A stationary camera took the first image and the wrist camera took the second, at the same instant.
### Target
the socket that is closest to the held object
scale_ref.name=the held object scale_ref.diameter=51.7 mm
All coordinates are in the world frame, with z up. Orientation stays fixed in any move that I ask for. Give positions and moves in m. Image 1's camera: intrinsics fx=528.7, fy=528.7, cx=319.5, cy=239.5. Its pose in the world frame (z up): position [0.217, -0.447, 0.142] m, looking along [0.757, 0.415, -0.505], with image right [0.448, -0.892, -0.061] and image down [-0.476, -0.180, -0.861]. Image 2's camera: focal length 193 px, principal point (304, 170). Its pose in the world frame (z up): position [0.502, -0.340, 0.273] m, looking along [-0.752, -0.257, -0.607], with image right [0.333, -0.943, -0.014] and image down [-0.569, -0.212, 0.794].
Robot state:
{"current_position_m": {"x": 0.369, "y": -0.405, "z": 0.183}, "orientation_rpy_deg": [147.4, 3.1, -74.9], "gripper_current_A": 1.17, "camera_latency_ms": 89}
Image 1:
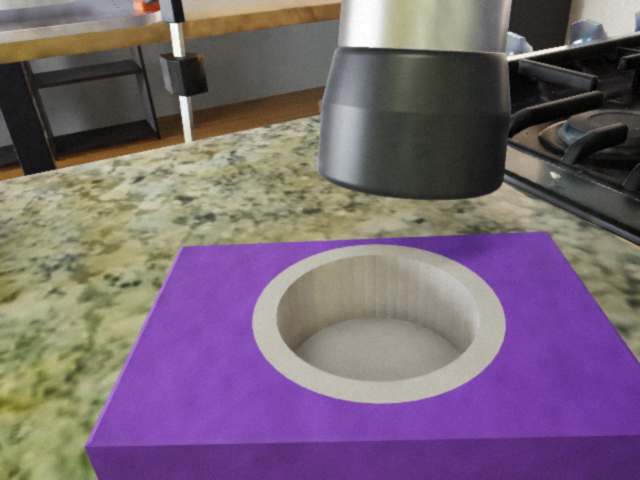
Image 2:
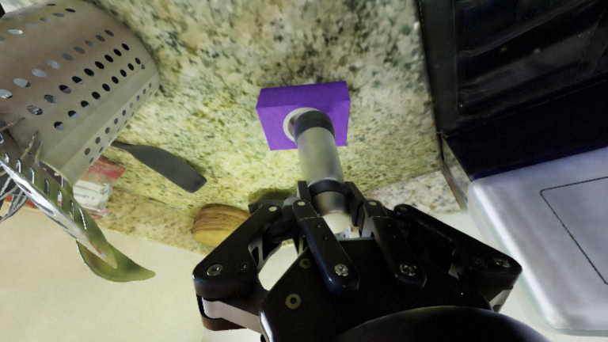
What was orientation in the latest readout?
[147.4, 3.1, -74.9]
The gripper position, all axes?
{"x": 0.369, "y": -0.405, "z": 0.183}
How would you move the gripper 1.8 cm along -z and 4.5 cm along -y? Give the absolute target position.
{"x": 0.369, "y": -0.450, "z": 0.165}
